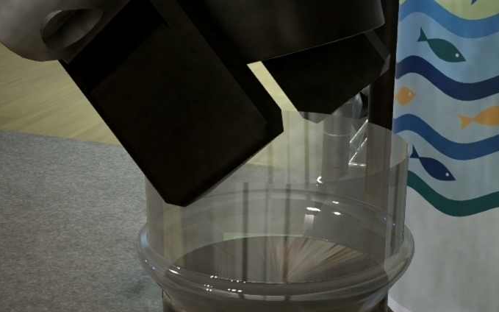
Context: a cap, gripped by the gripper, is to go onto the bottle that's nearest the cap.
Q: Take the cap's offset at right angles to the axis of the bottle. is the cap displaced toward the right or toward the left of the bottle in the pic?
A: toward the left
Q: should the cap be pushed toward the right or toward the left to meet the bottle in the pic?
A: toward the right
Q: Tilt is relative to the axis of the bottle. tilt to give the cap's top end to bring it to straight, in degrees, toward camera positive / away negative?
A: +7.2°
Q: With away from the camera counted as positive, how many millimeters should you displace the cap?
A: -1.4 mm
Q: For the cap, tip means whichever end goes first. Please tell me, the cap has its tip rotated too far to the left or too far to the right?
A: Too far to the right.
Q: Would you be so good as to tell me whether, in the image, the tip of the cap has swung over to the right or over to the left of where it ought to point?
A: It has swung 14.6° over to the right.
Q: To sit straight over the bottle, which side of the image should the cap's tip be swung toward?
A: Left
